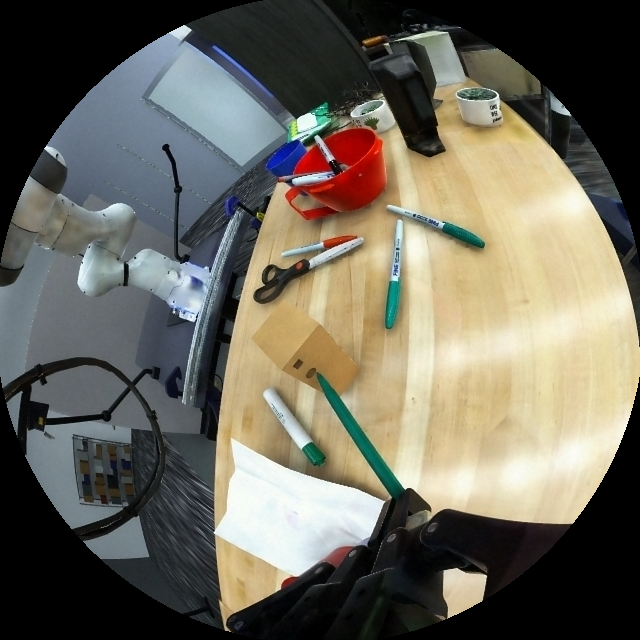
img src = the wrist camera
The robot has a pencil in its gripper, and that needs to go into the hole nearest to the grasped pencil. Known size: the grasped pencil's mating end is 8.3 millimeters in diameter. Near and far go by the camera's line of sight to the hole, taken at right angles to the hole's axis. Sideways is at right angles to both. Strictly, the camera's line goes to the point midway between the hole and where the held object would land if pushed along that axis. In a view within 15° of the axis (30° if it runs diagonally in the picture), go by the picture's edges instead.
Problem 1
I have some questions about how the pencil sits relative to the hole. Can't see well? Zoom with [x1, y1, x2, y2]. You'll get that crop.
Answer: [280, 330, 380, 430]
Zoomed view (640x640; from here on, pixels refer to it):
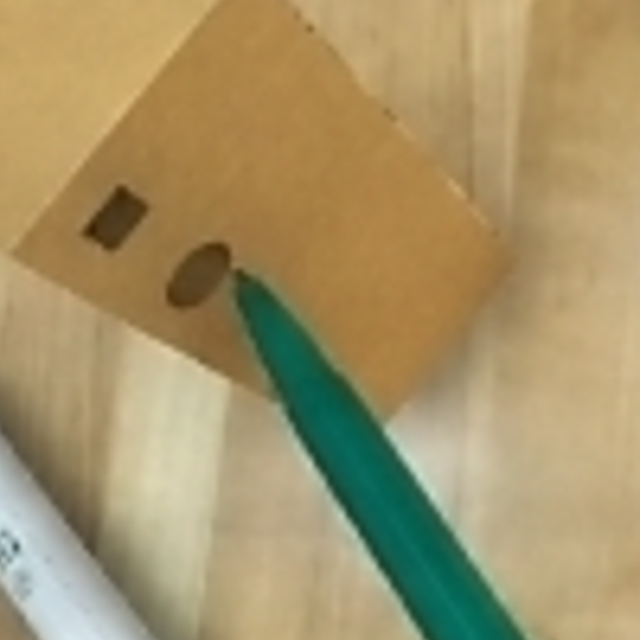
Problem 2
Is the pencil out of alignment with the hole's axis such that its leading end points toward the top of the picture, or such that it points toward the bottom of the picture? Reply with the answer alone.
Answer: up
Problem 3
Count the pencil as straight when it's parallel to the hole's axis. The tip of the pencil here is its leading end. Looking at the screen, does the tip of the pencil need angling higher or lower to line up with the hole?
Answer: Lower
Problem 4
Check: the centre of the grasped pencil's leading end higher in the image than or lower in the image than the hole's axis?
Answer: higher
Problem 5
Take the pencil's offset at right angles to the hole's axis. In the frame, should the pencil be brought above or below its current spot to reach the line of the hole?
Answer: Below
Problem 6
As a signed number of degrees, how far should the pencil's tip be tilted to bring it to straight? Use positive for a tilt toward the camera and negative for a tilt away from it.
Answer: +7°
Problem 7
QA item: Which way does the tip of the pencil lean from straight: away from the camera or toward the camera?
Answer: The tip leans 7° away from the camera.
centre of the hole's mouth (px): (199, 276)
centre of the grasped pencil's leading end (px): (235, 268)
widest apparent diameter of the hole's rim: 83 px
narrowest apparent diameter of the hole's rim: 45 px
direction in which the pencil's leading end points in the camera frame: [-0.43, -0.51, 0.74]
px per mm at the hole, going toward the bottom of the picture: 8.2
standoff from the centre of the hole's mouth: 2.8 mm
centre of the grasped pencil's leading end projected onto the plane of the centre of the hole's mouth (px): (220, 256)
